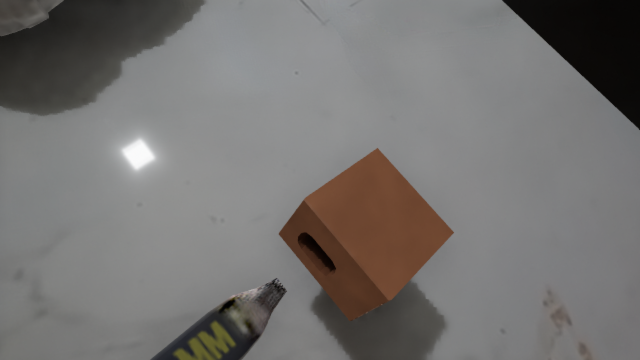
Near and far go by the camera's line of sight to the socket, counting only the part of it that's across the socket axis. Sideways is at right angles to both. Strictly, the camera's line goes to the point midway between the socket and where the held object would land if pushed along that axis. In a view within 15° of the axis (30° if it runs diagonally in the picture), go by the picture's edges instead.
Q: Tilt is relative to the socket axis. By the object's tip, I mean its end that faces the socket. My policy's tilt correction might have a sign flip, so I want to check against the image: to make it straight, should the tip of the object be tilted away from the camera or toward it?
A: The tip should be tilted away from the camera.
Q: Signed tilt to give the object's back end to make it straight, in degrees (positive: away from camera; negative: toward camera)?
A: -2°
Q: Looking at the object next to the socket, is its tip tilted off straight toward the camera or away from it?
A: Its tip is tilted off toward the camera.
